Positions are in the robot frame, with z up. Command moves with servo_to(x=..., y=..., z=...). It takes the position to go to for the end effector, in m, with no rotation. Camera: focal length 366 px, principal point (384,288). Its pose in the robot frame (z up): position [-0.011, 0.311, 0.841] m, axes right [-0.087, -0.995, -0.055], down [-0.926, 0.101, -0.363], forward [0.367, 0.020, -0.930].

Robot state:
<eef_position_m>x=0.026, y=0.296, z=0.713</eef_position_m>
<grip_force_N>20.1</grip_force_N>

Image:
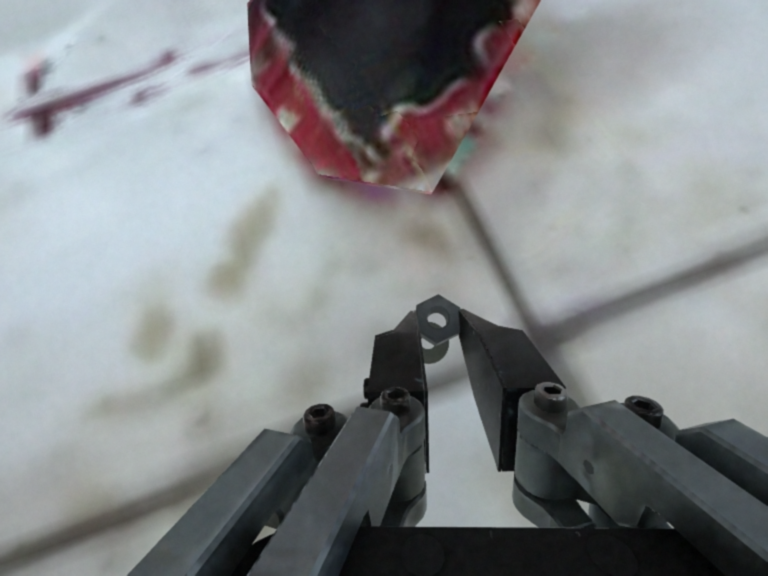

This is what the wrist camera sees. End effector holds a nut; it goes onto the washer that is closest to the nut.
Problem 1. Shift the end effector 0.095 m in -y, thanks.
servo_to(x=0.026, y=0.201, z=0.713)
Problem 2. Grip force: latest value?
20.1 N
